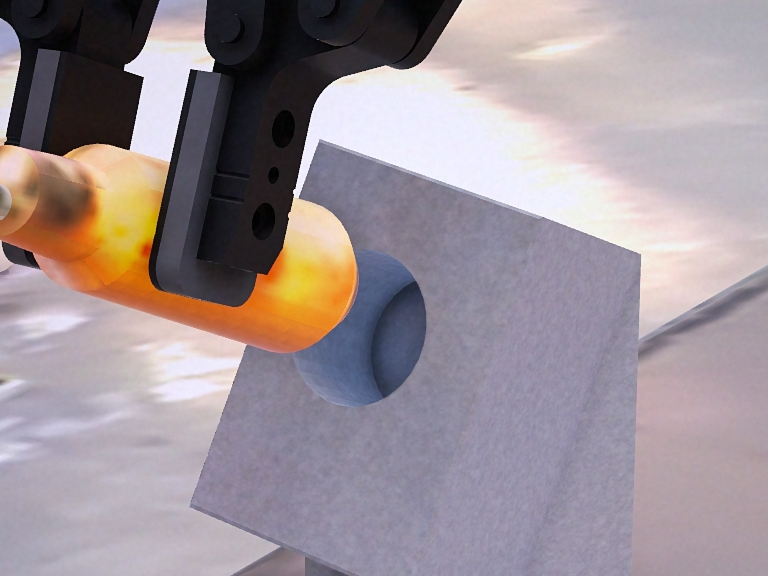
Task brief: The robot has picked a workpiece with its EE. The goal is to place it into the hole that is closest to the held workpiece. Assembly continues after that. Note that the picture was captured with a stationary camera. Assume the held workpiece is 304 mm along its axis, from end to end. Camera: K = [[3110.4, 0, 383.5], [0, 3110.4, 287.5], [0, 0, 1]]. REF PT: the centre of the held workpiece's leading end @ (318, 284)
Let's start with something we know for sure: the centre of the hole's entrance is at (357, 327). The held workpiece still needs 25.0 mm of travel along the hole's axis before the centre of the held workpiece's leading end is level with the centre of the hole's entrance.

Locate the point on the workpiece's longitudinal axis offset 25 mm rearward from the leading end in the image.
(244, 264)
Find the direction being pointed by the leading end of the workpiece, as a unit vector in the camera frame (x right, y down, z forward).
[0.53, 0.15, 0.84]
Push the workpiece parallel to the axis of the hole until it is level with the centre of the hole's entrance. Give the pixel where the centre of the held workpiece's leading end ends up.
(379, 302)
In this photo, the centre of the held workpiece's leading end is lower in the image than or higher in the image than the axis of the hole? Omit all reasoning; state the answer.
Higher
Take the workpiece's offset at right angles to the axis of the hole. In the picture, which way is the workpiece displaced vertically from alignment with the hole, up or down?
Up
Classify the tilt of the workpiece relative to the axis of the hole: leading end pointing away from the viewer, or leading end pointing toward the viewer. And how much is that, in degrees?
Toward, 4 degrees
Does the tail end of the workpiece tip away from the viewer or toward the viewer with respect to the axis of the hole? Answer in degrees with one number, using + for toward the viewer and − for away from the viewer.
-4
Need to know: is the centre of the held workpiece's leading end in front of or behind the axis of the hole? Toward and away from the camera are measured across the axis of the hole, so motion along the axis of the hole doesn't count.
In front
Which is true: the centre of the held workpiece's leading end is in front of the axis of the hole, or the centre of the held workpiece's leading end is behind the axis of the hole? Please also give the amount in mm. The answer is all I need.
In front, 3.3 mm
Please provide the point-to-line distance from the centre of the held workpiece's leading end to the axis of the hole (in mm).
6.9 mm
